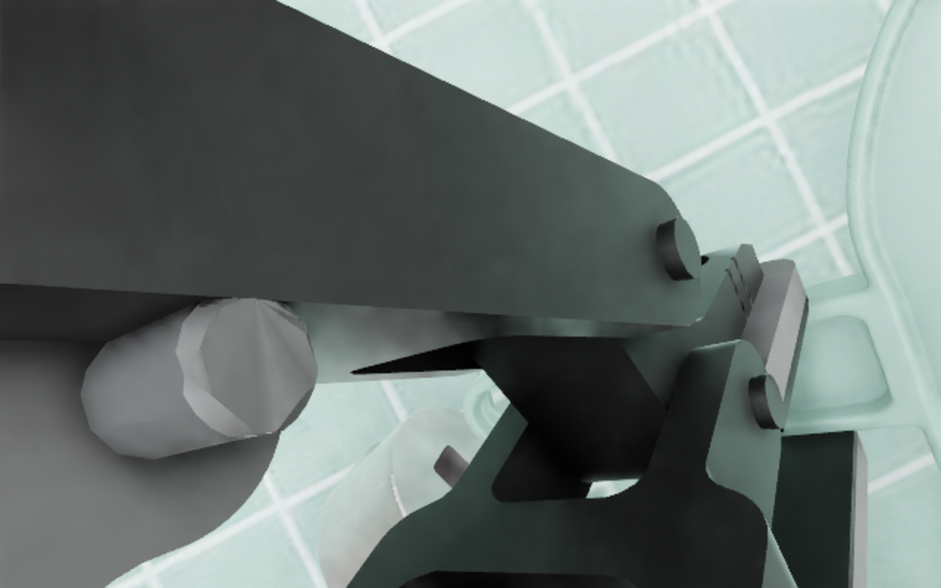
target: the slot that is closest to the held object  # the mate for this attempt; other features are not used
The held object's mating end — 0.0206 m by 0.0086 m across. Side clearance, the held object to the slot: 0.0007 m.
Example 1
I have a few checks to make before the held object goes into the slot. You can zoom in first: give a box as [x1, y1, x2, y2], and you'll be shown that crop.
[280, 248, 620, 588]
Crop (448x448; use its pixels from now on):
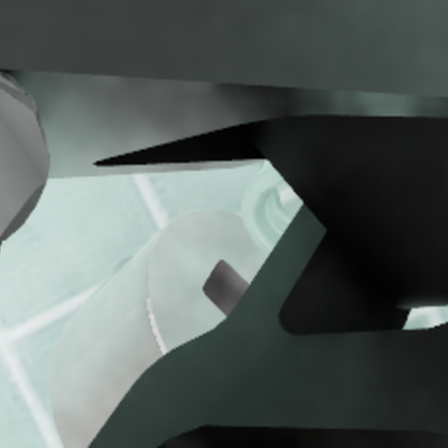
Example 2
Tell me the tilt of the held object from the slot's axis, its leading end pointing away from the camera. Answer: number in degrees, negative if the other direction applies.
8
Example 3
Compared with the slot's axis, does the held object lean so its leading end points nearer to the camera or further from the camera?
further
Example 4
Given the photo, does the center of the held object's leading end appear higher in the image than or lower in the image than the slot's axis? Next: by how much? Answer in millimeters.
12.6 mm higher
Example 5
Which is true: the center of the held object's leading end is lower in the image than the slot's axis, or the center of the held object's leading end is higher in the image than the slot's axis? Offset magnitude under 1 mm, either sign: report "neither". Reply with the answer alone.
higher
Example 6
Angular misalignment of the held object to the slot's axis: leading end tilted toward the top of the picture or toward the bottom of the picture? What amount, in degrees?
25 degrees up
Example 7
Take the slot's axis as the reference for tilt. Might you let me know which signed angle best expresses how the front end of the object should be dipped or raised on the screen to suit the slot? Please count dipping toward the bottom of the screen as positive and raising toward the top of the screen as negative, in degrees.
+25°
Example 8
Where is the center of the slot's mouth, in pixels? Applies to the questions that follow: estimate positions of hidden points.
(256, 317)
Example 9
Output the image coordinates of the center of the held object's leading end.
(255, 217)
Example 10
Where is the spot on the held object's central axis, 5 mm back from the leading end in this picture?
(278, 213)
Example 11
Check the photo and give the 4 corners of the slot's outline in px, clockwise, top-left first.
(221, 256), (311, 345), (293, 383), (198, 288)
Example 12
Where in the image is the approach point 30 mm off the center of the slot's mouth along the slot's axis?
(375, 219)
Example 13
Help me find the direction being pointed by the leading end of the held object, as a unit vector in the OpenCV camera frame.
[-0.75, 0.24, 0.61]
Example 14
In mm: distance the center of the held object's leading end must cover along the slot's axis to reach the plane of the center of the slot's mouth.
12.1 mm
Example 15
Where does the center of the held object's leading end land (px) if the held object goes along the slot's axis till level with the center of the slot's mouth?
(213, 256)
